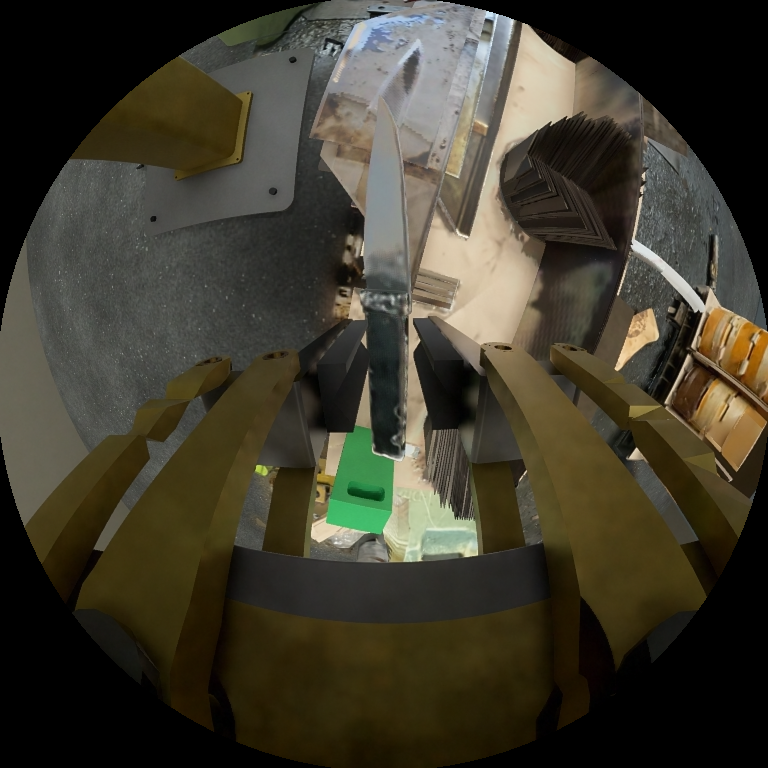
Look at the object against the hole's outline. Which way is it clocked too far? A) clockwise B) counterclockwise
A

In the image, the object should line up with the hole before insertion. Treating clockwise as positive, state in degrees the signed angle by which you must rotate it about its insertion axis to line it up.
-24°

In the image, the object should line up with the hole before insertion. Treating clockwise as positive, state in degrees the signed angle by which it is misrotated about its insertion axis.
+24°

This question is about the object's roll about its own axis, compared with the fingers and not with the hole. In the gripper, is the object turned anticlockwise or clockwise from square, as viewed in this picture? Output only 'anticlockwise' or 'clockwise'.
clockwise

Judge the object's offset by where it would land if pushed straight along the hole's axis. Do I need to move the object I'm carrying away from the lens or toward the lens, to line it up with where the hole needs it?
I need to move it toward the lens.

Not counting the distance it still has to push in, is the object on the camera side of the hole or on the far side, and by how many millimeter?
On the far side, 5 mm.

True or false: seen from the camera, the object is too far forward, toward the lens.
False

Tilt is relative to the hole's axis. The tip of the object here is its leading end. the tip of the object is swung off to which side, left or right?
right

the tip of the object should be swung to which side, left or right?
left

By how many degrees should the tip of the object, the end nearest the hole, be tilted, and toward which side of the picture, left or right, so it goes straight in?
15° to the left

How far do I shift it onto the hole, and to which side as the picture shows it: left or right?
6 mm to the left
